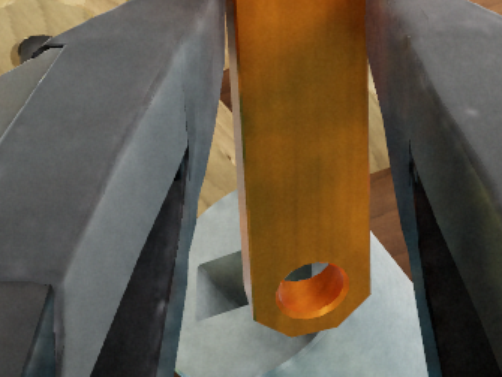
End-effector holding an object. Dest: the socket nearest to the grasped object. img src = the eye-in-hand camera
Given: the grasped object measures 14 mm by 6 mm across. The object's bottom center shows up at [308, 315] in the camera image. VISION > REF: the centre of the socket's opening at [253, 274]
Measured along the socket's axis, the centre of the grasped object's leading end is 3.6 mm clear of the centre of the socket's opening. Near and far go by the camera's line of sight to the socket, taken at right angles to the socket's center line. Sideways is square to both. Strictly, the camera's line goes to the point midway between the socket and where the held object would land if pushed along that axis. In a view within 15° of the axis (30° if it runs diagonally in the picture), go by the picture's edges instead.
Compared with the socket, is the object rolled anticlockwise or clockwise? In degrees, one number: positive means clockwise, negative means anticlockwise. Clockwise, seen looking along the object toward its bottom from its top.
-15
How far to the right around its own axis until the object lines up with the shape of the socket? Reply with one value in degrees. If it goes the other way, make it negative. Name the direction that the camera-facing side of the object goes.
-15
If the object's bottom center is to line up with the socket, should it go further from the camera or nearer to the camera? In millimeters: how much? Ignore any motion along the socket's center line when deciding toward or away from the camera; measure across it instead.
Further, 14.6 mm
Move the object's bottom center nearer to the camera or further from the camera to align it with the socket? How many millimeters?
Further, 14.6 mm
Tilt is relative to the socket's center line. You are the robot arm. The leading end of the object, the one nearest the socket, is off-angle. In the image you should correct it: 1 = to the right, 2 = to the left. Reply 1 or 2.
1
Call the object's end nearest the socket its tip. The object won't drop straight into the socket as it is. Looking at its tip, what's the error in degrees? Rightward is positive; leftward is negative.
-26°
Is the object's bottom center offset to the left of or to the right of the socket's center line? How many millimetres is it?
Right, 1.6 mm
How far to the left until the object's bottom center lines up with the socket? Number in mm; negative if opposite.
1.6
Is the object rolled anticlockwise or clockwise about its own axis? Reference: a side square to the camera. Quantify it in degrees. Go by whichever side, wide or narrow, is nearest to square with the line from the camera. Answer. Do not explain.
Anticlockwise, 12°
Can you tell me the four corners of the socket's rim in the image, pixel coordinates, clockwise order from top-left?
[197, 265], [310, 226], [312, 283], [194, 322]
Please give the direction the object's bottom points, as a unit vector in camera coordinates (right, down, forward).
[0.01, 0.87, 0.49]
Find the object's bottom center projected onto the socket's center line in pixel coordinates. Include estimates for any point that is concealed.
[239, 259]
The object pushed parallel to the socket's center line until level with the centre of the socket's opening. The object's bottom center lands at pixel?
[322, 330]
